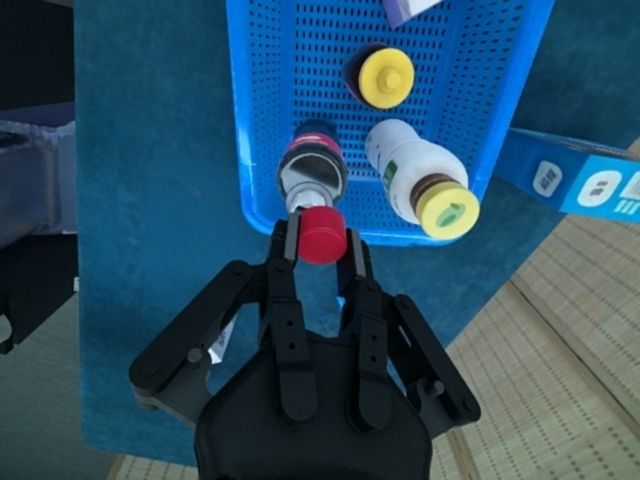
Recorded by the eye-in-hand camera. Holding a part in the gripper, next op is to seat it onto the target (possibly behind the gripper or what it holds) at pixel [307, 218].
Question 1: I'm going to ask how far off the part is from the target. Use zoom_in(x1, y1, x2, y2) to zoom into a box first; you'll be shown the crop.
zoom_in(280, 170, 410, 300)
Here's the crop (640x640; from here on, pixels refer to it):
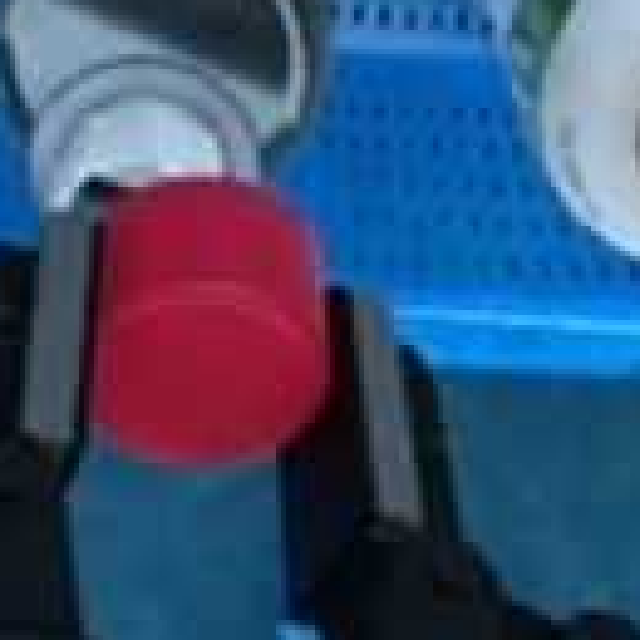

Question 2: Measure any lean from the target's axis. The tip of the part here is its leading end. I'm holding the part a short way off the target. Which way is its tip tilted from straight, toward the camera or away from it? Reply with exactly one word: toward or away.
toward

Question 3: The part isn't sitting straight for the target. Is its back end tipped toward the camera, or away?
Away
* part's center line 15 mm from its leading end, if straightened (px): (198,329)
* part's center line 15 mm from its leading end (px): (200,354)
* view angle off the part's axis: 42°

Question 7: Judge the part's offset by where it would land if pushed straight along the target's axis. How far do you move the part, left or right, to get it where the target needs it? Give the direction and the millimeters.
8.4 mm left

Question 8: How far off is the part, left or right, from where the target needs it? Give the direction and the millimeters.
8.4 mm right
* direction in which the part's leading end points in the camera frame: [0.00, -0.70, 0.71]
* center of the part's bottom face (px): (200,269)
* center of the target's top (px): (136,239)
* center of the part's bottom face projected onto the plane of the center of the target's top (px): (200,235)
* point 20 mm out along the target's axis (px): (128,312)

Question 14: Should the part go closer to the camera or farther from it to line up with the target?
Farther

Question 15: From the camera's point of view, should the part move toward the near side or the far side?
Toward the far side.
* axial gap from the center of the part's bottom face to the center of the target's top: 9.8 mm
